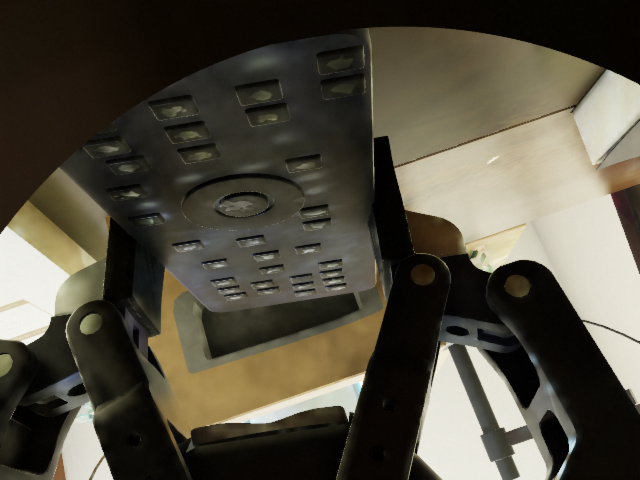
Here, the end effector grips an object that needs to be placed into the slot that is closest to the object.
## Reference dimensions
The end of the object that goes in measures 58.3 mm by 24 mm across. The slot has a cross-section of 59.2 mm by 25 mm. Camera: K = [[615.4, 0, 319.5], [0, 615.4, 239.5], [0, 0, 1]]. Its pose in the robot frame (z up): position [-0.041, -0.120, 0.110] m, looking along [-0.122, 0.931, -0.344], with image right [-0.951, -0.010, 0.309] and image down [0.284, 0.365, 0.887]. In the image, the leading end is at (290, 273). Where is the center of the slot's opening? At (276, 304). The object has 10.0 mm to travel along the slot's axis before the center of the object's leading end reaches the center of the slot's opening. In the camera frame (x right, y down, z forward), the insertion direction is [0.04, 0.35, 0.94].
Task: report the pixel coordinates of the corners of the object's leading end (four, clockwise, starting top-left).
(213, 256), (361, 232), (371, 291), (218, 314)
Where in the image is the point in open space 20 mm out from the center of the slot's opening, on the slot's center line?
(269, 289)
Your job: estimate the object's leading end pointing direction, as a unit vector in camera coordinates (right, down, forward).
[0.09, 0.35, 0.93]
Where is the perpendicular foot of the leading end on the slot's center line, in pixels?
(273, 296)
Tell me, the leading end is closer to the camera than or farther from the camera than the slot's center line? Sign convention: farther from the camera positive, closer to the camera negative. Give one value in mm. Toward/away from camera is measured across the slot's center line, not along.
6.2
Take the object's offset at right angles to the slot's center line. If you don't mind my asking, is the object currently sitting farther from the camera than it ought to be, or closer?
farther
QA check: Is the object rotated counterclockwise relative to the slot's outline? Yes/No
No
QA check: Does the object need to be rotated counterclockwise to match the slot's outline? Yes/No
Yes
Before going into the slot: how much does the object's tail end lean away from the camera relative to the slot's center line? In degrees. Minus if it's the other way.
1.2
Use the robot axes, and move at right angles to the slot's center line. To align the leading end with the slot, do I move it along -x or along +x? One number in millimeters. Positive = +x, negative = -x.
8.4
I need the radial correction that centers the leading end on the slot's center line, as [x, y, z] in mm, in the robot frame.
[8.4, 0.4, 6.4]
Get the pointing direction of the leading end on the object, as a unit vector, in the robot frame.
[-0.10, 0.99, 0.02]
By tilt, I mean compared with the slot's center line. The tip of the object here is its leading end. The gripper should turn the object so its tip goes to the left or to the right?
So the tip goes to the left.
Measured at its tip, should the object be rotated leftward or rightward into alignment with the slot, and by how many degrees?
Leftward, 2.8°
